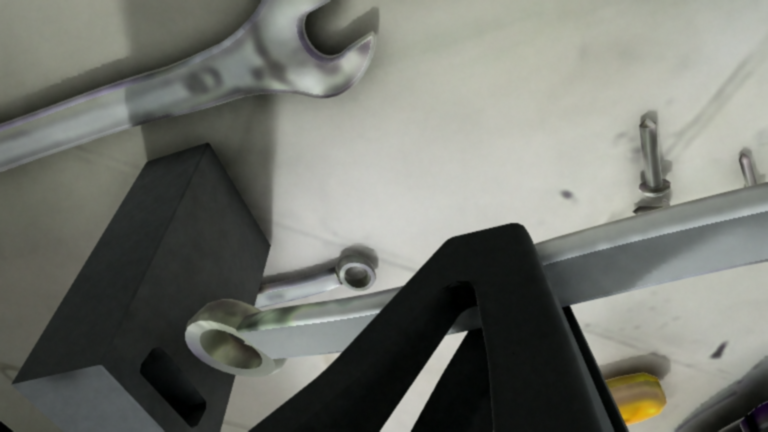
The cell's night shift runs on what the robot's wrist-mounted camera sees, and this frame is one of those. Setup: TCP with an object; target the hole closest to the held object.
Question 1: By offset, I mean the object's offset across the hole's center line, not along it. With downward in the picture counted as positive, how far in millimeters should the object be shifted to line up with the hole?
+8.1 mm
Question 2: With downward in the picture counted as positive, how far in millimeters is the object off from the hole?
-8.1 mm
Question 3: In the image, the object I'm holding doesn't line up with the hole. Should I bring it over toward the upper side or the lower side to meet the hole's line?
lower
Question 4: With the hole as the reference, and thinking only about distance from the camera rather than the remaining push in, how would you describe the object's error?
Further from the camera than the target
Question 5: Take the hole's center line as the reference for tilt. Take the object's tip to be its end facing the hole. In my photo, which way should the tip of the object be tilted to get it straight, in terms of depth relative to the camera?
Toward the camera
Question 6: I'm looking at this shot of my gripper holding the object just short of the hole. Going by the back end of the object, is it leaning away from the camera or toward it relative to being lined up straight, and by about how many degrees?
Toward the camera, 16°
